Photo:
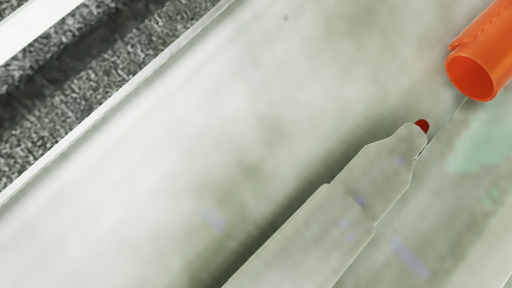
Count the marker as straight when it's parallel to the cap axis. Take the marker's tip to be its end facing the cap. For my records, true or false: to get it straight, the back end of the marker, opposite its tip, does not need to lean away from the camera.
True

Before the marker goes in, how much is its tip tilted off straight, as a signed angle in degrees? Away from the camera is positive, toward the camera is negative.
-2.6°

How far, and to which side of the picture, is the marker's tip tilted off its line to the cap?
2.0° to the left

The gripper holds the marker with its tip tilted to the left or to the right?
The tip is tilted to the left.

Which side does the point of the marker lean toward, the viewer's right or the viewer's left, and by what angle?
The viewer's left, 2.0°
